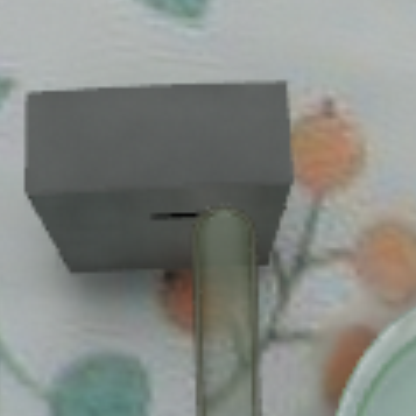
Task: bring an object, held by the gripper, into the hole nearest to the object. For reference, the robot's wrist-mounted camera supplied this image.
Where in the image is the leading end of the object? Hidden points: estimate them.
(222, 206)

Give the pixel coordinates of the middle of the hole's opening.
(184, 215)

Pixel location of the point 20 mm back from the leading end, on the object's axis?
(226, 325)

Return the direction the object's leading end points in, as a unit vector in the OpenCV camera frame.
[-0.03, -1.00, 0.02]

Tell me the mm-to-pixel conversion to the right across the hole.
5.9

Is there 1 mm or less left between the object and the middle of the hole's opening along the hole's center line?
Yes

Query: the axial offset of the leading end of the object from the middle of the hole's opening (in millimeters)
0

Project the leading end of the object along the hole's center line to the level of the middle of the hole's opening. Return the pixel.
(222, 205)

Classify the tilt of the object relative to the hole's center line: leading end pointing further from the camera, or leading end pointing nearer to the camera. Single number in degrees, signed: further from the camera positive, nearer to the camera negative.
-1

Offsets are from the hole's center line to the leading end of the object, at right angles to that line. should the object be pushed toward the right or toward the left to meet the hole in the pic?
toward the left

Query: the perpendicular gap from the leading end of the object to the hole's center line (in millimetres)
8
